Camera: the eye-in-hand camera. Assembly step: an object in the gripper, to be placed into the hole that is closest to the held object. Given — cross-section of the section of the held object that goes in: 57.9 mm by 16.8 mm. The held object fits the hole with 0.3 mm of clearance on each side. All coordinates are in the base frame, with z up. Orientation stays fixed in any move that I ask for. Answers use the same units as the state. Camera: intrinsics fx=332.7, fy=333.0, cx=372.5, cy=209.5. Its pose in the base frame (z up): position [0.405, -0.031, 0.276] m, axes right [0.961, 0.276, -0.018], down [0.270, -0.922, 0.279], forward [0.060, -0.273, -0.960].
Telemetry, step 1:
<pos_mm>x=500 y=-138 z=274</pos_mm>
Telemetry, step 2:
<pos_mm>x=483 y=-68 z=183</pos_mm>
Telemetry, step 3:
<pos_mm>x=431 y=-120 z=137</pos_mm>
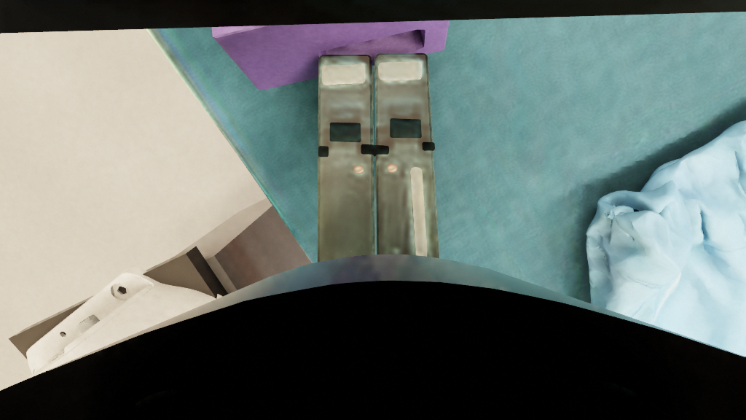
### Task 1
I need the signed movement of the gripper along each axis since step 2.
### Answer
x=-52 y=-52 z=-46

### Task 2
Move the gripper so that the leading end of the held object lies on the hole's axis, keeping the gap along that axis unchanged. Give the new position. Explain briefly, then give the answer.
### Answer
Now at x=431 y=-120 z=137
Move by x=1 y=-1 z=-2
x: 431 + 1 = 432
y: -120 - 1 = -121
z: 137 - 2 = 135
Final answer: x=432 y=-121 z=135
